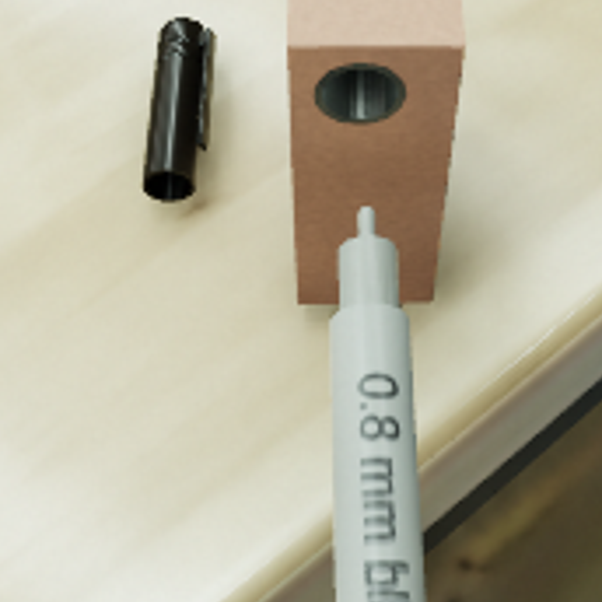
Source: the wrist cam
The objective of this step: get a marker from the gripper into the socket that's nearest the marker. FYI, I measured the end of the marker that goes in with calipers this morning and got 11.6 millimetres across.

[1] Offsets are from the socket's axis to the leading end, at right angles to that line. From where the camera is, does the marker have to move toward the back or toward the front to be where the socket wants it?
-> back
